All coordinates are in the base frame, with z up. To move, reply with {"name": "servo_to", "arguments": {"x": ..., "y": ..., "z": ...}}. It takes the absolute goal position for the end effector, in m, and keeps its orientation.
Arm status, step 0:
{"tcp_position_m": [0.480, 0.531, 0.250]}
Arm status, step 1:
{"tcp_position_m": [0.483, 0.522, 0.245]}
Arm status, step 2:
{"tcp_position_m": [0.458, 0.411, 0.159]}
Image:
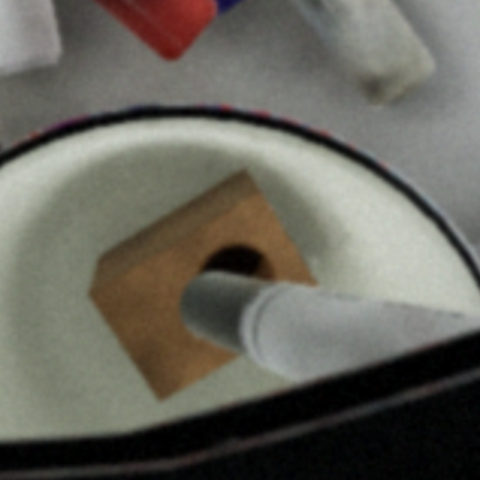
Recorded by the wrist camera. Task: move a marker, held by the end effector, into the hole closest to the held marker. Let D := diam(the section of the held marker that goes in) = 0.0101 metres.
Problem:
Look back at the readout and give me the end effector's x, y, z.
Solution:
[0.458, 0.411, 0.159]

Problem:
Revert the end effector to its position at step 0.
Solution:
{"name": "servo_to", "arguments": {"x": 0.480, "y": 0.531, "z": 0.250}}

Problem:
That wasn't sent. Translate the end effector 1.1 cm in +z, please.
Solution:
{"name": "servo_to", "arguments": {"x": 0.458, "y": 0.411, "z": 0.170}}
